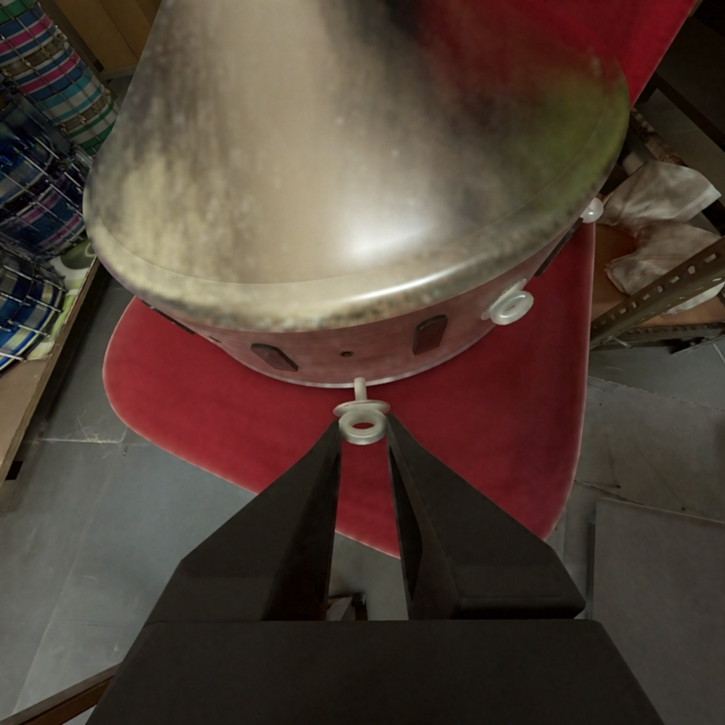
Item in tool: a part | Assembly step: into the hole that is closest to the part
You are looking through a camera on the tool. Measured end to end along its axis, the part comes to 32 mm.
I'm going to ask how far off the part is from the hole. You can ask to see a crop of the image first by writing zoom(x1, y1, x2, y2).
zoom(280, 330, 410, 460)
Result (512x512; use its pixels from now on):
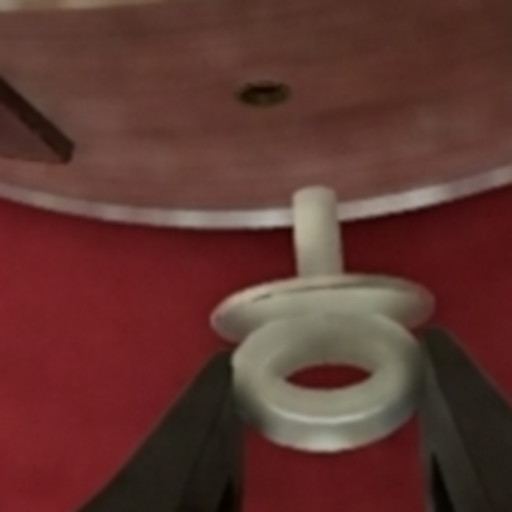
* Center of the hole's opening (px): (263, 96)
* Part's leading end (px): (314, 195)
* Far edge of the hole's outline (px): (264, 105)
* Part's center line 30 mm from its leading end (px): (333, 434)
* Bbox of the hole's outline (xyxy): [240, 86, 286, 105]
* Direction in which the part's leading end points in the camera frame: [-0.08, -0.89, 0.45]
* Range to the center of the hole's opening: 12.3 cm
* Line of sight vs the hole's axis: 66°
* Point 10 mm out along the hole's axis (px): (266, 165)
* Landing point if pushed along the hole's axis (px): (307, 94)
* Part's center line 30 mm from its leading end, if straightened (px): (331, 437)
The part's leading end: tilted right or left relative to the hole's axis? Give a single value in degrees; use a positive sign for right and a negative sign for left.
0
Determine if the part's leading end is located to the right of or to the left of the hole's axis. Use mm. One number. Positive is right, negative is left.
6.0
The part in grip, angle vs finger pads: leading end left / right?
Left
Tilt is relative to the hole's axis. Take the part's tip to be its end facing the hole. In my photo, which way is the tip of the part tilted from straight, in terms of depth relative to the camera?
Away from the camera
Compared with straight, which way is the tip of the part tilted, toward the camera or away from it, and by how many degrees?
Away from the camera, 5°
